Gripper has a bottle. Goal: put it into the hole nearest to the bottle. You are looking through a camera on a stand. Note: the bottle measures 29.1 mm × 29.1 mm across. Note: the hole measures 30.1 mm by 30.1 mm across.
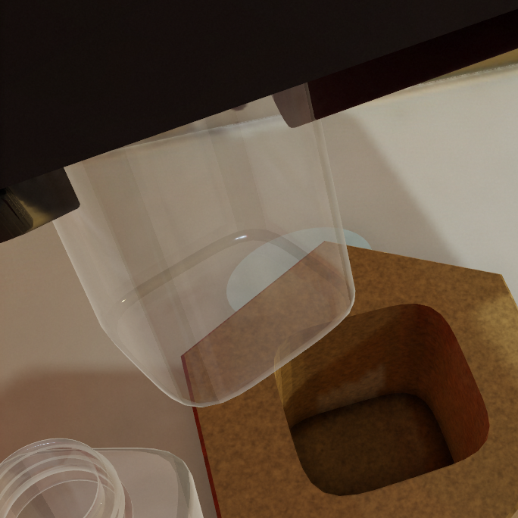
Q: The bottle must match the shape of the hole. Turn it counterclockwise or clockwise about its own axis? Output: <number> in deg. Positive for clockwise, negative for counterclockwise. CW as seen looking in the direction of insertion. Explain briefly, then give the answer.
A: Across its bottom, its midline runs from (144, 375) to (312, 267)
Matched to the hole, that would run from (131, 350) to (329, 287)
So it's rolled about 23° counterclockwise
So: 23
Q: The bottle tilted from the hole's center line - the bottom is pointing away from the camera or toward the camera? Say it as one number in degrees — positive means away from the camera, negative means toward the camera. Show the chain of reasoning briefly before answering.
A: Bottom at (233, 318)
20 mm back along its center line: (196, 205)
If it were straight, that would be at (220, 227)
The difference has a component of 26.5 px away from the camera
At about 6.22 px/mm, that's 26.5 / 6.22 = 4.3 mm
Its tail end leans asin(4.3 / 20) = 12° that way, so its bottom points toward the camera
So: -12
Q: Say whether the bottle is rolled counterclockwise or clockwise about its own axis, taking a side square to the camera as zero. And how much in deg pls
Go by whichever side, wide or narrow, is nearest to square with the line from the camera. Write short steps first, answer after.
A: Across its bottom, its midline runs from (144, 375) to (312, 267)
Square to the camera, that would run from (131, 352) to (328, 286)
So it's rolled about 22° counterclockwise
So: Counterclockwise, 22°
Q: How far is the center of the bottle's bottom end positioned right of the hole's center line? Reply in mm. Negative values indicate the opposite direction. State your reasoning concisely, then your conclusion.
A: Bottom at (233, 318), hole at (380, 391)
Gap along the axis ≈ 19.1 mm
Pushed straight in, it lands at (242, 386)
Its miss has a component of 138.2 px left
Scale that way ≈ 6.51 px/mm
Offset = 138.2 / 6.51 = 21.2 mm
So: -21.2
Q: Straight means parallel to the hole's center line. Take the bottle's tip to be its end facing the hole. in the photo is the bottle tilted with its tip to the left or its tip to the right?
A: right
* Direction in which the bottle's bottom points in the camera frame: [0.06, 0.78, 0.63]
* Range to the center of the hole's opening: 14.6 cm
